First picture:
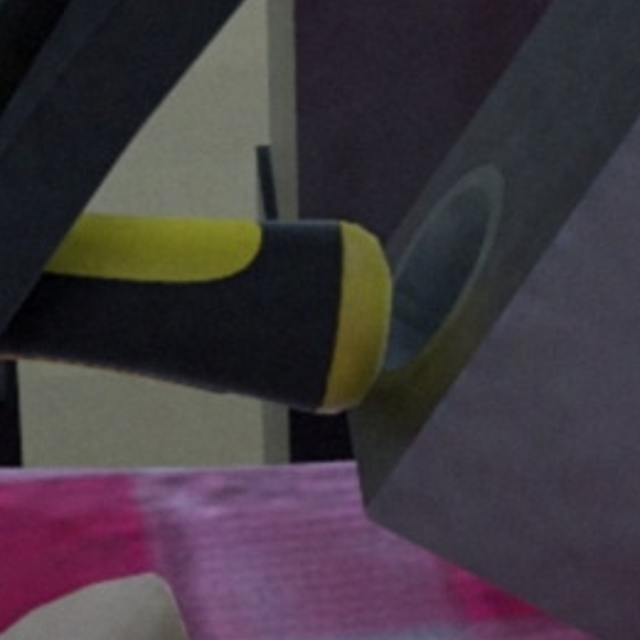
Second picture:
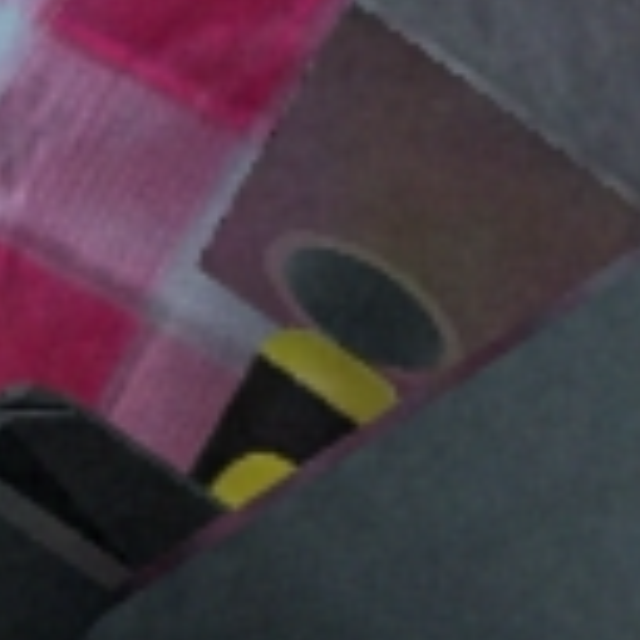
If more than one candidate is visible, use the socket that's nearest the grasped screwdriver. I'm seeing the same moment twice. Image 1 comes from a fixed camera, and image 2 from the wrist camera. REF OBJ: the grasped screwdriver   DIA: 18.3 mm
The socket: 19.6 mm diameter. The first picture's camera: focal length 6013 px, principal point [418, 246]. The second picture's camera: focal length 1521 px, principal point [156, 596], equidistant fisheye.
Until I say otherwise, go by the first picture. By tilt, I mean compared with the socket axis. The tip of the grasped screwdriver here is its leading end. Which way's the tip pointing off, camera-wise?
Toward the camera.

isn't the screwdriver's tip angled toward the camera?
yes

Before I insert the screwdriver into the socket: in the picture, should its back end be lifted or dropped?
Lifted

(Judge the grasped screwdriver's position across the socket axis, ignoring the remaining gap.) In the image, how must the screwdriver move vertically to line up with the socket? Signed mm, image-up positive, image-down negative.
+6 mm

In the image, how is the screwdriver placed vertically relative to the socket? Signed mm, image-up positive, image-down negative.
-6 mm
